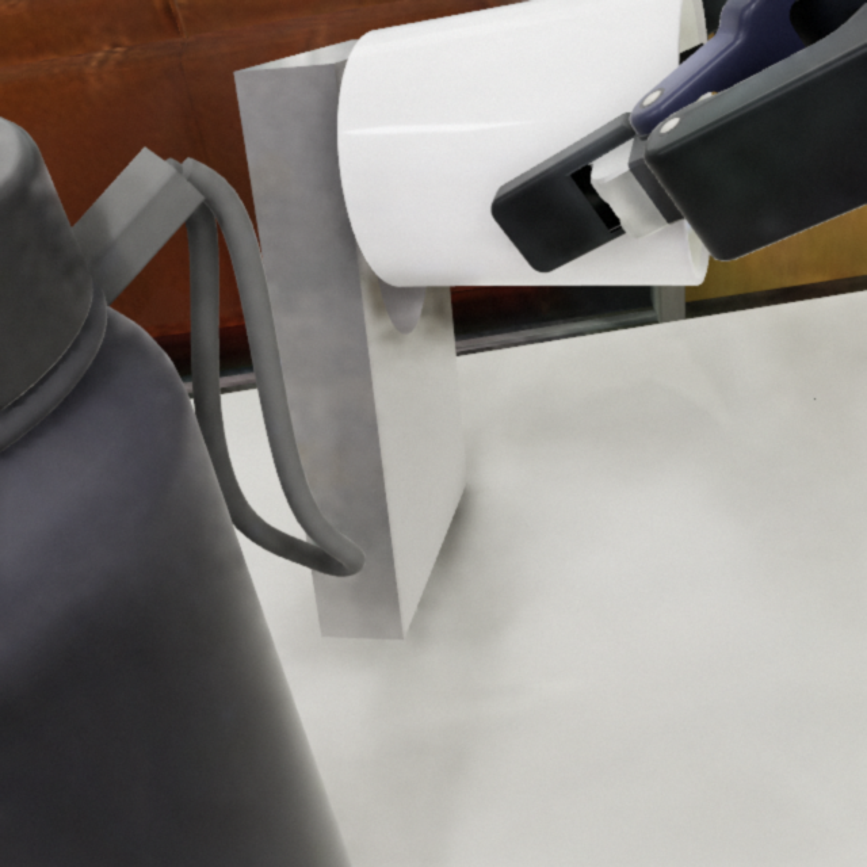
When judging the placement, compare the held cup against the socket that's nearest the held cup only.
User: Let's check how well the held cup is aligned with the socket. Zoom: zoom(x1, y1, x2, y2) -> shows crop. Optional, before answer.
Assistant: zoom(160, 0, 700, 540)
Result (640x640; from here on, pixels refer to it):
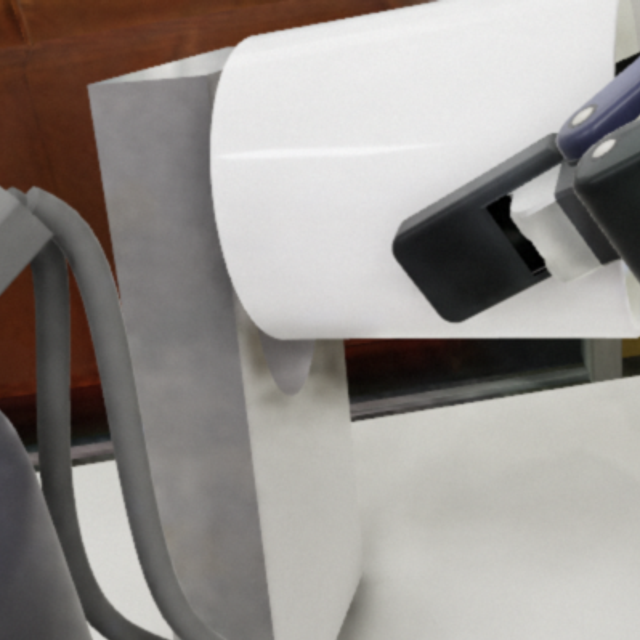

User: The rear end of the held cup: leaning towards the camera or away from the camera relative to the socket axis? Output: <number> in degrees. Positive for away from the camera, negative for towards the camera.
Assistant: -7

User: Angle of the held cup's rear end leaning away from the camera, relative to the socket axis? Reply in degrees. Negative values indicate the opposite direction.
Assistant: -7

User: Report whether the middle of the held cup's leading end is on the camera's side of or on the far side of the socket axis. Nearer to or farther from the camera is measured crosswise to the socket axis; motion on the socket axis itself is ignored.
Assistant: camera's side
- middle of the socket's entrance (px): [287, 256]
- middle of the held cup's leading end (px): [270, 191]
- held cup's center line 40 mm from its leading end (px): [445, 175]
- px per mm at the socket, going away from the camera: 1.0
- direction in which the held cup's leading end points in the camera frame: [-0.94, 0.00, 0.34]
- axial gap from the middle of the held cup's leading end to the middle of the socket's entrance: 6 mm
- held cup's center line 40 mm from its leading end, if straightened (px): [450, 180]
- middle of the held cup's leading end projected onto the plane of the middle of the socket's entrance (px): [243, 193]
